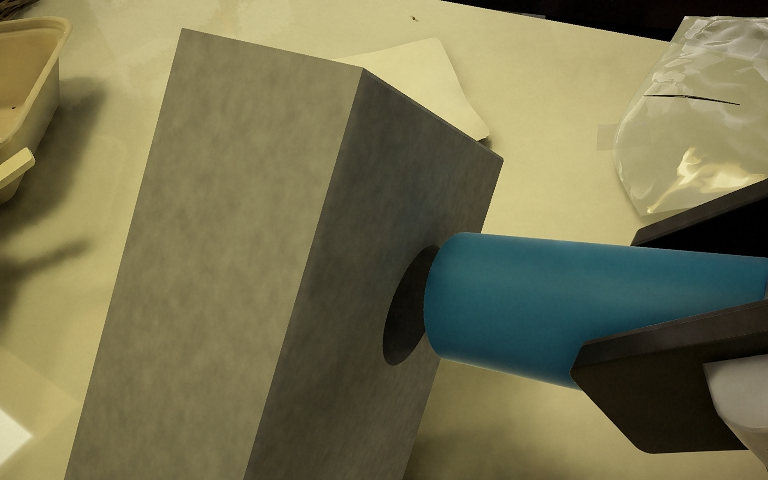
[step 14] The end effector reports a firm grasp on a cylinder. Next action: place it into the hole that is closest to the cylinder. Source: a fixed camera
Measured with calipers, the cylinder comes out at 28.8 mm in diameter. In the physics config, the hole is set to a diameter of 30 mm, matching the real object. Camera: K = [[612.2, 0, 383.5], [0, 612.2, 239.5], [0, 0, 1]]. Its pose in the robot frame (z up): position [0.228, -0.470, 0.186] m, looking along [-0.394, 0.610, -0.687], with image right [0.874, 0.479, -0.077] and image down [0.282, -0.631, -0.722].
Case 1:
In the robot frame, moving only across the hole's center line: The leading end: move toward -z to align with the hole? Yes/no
yes
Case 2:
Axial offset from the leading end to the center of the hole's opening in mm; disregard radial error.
9.6 mm
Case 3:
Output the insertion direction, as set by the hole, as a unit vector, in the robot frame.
[-1.00, 0.03, 0.00]
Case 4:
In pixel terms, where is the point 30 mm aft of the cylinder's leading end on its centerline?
(591, 316)
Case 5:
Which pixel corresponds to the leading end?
(457, 295)
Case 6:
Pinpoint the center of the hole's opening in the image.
(415, 305)
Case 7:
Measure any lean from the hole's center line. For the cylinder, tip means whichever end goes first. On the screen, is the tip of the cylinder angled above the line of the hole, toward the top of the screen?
No
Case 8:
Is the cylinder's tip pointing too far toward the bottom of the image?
Yes
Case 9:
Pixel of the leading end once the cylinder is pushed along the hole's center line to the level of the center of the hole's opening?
(419, 281)
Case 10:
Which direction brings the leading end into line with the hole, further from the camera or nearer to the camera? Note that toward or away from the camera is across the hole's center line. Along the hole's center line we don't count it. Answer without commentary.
further
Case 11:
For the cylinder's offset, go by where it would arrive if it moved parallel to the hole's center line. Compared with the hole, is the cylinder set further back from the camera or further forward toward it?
Further forward
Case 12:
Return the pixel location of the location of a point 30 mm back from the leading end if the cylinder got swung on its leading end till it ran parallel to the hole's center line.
(590, 345)
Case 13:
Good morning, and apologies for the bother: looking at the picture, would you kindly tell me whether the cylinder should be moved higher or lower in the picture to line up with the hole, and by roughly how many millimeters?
Lower, by 5.5 mm
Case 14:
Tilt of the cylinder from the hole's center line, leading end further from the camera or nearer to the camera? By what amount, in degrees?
further, 13°
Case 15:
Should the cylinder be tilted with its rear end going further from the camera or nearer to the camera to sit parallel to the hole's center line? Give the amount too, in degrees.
further, 13°
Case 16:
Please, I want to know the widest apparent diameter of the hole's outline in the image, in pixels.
128 px
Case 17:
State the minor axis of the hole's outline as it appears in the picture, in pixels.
43 px
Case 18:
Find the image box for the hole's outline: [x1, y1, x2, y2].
[382, 244, 443, 365]
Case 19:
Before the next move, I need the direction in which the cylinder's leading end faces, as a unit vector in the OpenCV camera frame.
[-0.80, -0.08, 0.59]
